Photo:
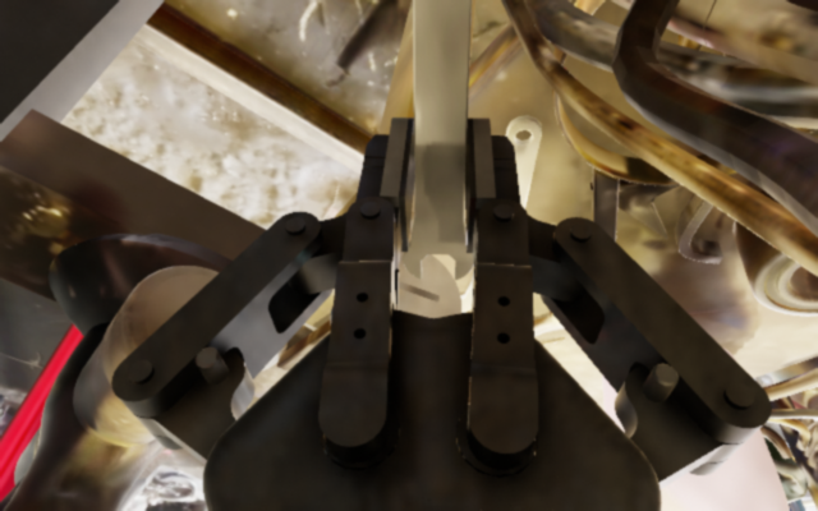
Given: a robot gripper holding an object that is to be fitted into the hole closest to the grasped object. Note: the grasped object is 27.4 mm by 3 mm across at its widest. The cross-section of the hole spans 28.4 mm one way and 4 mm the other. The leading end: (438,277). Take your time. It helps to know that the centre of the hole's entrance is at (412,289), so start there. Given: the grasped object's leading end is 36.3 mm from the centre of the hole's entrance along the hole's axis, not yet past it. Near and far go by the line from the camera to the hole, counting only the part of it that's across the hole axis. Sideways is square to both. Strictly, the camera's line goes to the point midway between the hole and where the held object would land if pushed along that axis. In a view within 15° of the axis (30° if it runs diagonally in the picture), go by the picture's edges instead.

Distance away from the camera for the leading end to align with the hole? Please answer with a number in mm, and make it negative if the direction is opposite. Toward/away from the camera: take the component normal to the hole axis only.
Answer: +18.4
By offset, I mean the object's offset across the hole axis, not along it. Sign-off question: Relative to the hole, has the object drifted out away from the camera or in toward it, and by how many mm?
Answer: In toward the camera, 18.4 mm
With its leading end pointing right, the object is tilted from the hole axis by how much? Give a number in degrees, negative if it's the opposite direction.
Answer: +24.7
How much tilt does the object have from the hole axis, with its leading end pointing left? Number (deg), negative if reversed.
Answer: -24.7
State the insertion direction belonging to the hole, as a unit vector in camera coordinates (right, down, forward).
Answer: [-0.43, 0.55, 0.72]
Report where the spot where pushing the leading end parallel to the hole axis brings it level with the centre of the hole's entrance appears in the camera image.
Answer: (400,320)
